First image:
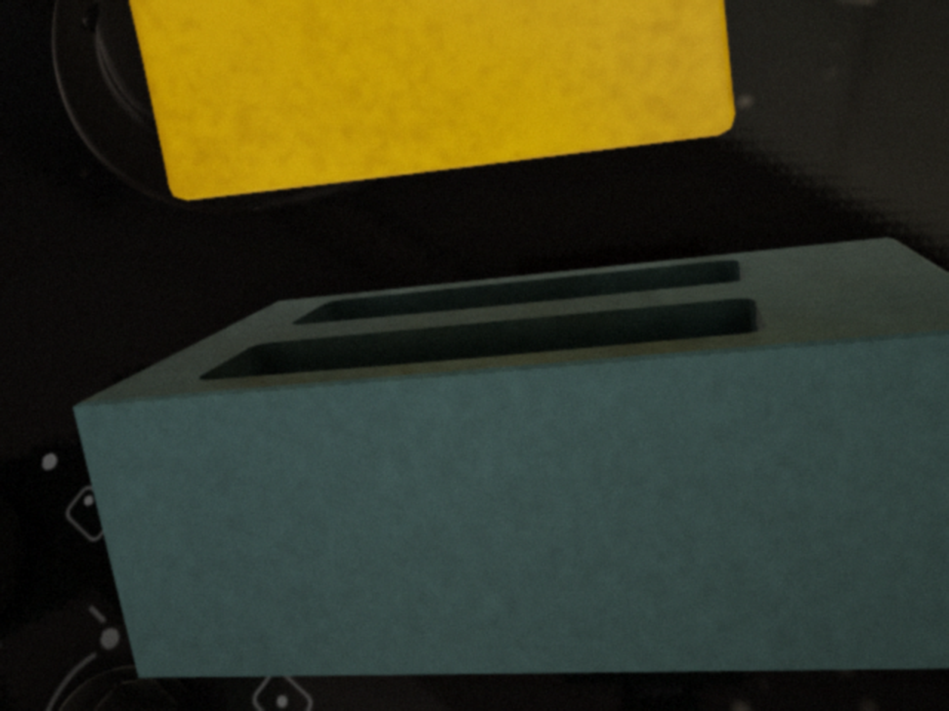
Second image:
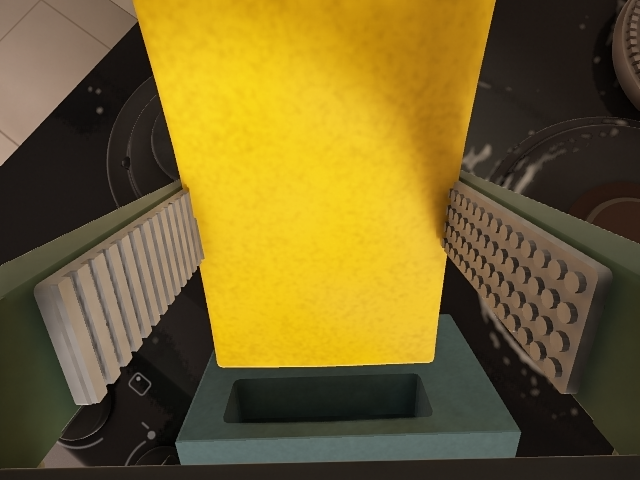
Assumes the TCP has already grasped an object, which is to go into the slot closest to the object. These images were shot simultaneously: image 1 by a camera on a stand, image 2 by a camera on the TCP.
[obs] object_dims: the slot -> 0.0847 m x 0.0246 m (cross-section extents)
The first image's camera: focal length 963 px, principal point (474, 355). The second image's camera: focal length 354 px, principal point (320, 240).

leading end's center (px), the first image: (447, 161)
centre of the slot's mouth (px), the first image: (475, 339)
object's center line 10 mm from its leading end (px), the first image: (436, 91)
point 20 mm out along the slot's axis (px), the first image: (457, 209)
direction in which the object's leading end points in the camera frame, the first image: [0.15, 0.93, 0.33]
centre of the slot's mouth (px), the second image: (327, 397)
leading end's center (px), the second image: (325, 348)
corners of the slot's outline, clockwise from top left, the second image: (234, 379), (418, 373), (435, 418), (220, 425)
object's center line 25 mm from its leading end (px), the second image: (323, 297)
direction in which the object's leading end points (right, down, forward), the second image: [0.03, 0.88, 0.47]
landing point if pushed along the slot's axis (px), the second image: (327, 400)
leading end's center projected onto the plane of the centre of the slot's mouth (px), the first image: (472, 342)
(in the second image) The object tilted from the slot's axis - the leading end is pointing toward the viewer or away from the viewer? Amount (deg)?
6° away
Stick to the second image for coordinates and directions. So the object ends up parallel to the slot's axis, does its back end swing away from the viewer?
yes
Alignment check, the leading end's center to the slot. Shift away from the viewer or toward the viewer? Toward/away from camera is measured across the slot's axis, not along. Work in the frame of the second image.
away
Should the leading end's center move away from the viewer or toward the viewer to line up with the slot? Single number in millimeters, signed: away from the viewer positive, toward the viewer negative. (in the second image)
2.0
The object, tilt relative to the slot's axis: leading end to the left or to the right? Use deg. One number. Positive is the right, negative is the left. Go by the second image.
0
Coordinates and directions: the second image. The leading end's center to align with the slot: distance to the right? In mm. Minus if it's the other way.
0.1
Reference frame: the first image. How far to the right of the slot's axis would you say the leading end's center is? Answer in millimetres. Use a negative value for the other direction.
-0.5
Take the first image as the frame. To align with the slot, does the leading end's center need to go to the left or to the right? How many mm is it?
0.5 mm right
